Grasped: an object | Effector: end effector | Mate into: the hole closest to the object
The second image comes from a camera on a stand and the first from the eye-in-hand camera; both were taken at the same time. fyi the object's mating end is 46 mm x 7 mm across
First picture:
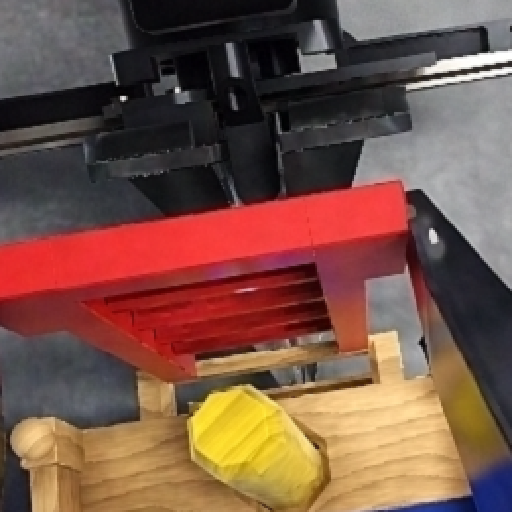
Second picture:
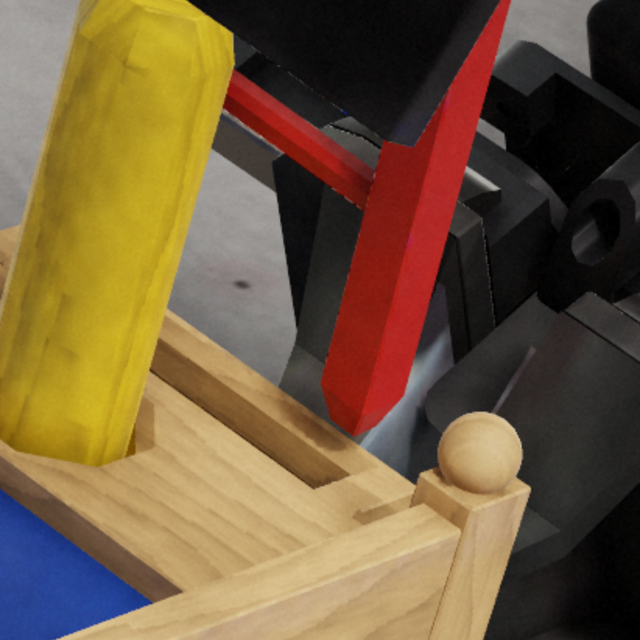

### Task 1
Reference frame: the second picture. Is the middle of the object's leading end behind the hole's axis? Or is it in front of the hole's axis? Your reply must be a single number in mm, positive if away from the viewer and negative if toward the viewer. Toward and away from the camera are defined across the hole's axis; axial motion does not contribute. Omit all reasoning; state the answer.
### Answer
+3.4

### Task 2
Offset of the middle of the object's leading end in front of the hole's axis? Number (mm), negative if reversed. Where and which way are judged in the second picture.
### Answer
-3.4

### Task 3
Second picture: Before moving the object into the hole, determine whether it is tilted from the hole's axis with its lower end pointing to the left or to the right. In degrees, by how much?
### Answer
right, 1.7°

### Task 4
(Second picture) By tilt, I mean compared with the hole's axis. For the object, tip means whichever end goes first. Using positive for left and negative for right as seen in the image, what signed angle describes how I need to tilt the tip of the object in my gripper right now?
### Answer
1.7°

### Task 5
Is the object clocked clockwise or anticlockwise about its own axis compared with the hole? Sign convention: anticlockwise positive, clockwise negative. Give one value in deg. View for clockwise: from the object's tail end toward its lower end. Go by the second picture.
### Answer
+1.2

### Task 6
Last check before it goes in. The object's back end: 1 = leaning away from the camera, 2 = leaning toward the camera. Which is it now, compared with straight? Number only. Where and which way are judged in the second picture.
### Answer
2

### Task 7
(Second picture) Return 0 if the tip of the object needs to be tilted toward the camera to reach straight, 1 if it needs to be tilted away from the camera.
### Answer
0

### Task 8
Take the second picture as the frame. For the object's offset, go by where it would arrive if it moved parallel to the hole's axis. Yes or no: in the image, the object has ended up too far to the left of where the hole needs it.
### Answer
No

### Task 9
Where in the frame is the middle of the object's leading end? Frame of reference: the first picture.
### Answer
(268, 354)

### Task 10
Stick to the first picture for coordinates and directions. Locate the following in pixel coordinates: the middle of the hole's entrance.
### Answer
(269, 379)

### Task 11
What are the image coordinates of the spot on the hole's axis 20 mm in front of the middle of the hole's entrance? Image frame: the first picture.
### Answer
(253, 358)

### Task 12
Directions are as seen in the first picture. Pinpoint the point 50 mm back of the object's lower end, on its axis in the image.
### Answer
(238, 314)

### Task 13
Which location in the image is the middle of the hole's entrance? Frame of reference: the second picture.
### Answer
(185, 363)

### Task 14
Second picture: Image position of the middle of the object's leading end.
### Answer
(229, 331)

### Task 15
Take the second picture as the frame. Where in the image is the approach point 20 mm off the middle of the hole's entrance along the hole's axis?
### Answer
(227, 214)

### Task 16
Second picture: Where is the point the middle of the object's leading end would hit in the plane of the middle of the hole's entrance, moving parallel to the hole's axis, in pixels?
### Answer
(221, 358)

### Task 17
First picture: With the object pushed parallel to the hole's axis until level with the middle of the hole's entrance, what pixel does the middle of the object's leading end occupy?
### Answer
(271, 357)
